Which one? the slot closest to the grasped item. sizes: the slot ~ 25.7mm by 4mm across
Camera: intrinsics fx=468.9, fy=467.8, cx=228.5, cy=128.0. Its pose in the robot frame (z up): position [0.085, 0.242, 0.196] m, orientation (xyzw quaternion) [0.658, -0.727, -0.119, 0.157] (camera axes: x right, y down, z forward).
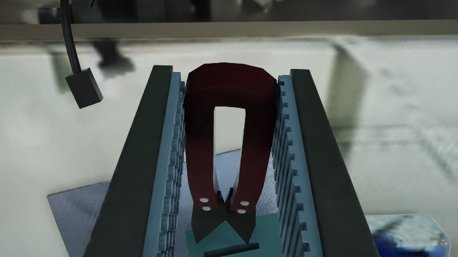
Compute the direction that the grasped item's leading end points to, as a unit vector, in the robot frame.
[-0.83, 0.07, -0.55]
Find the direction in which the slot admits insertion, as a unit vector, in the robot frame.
[-0.86, 0.00, -0.51]
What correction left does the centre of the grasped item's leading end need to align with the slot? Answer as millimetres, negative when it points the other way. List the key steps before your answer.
Leading end at (222, 242), slot at (231, 250)
Gap along the axis ≈ 13.7 mm
Pushed straight in, it lands at (223, 254)
Its miss has a component of 8.4 px left
Scale that way ≈ 2.19 px/mm
Offset = 8.4 / 2.19 = 3.8 mm
Answer: -3.8
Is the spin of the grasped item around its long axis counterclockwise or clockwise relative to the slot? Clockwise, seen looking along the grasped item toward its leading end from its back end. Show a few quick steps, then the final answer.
Across its leading end, its midline runs from (196, 242) to (248, 242)
Matched to the slot, that would run from (196, 247) to (247, 238)
So it's rolled about 10° clockwise
Answer: Clockwise
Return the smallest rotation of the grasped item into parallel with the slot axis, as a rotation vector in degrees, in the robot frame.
[-2, 3, 3]
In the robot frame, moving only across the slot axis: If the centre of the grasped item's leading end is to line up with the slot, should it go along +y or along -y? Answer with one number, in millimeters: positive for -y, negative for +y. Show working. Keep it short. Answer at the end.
Move right ≈ 3.8 mm, along [0.00, -1.00, 0.00]
Move farther from the camera ≈ 1.7 mm, along [0.51, -0.01, -0.86]
y: 3.8 × -1.0 + 1.7 × -0.01 = -3.8 mm
Answer: 3.8
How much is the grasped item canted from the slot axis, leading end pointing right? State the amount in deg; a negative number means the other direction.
-4
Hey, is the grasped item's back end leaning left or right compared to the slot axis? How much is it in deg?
4 degrees right
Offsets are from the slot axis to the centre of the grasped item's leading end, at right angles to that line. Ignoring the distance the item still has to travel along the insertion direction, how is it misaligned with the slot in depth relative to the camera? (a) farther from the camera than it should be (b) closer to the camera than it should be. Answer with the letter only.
b
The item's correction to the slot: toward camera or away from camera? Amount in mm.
Away from camera, 1.7 mm.
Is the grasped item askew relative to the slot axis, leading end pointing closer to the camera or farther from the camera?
Farther
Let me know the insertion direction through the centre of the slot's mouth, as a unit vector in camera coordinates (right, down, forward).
[0.04, 0.59, 0.80]
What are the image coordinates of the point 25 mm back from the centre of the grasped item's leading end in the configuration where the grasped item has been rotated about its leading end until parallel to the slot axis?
(219, 217)
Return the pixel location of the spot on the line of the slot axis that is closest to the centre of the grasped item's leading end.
(230, 238)
